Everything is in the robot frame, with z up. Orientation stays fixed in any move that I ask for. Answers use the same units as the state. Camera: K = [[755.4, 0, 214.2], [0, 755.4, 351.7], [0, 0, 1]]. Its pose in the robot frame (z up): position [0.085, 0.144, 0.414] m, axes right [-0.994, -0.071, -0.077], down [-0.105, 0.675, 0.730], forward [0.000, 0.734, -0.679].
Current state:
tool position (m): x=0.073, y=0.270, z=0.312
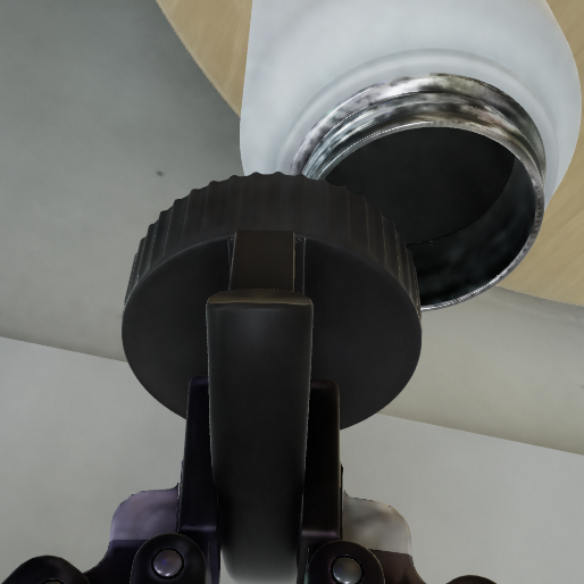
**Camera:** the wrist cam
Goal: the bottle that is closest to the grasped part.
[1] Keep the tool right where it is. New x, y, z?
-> x=0.073, y=0.270, z=0.312
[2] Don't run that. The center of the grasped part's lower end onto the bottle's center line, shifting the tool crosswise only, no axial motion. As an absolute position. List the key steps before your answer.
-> Now at x=0.073, y=0.270, z=0.312
Move by x=-0.033, y=-0.015, z=0.000
x: 0.073 - 0.033 = 0.040
y: 0.270 - 0.015 = 0.255
z: 0.312 + 0.000 = 0.312
Answer: x=0.040, y=0.255, z=0.312
